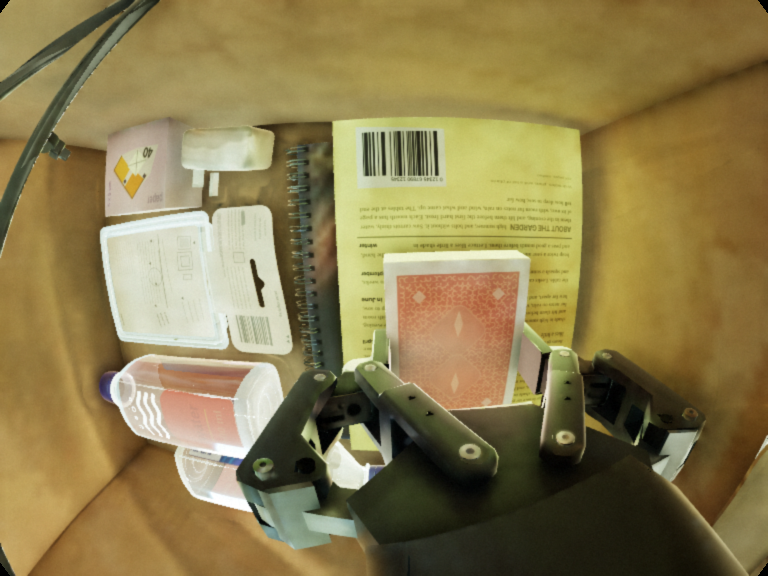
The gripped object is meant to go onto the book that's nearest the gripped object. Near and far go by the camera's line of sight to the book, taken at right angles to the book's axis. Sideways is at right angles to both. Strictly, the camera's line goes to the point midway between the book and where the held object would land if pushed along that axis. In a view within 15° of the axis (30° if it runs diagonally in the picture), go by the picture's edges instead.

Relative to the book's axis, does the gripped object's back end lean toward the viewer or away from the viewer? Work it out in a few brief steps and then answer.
Leading end at (450, 337)
10 mm back along its center line: (453, 346)
If it were straight, that would be at (453, 345)
The difference has a component of 1.6 px away from the viewer
At about 1.8 px/mm, that's 1.6 / 1.8 = 0.9 mm
Its back end leans asin(0.9 / 10) = 5° that way, so its leading end points toward the viewer
So: Away
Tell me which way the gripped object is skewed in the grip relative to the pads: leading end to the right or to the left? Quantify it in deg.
0°
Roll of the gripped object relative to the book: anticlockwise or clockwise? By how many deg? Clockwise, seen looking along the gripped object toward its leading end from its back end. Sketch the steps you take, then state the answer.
Across its leading end, its midline runs from (387, 340) to (509, 334)
Matched to the book, that would run from (387, 339) to (509, 334)
So it's rolled about 1° anticlockwise
So: Anticlockwise, 1°
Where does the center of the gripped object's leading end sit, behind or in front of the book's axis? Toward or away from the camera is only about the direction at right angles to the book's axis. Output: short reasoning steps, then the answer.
Leading end at (450, 337), book at (466, 305)
Gap along the axis ≈ 10.6 mm
Pushed straight on, it lands at (447, 330)
Its miss has a component of 12.6 px away from the viewer
Scale that way ≈ 1.69 px/mm
Offset = 12.6 / 1.69 = 7.5 mm
So: Behind
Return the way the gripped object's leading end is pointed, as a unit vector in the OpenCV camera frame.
[0.02, -0.31, 0.95]
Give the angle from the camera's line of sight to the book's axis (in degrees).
20°
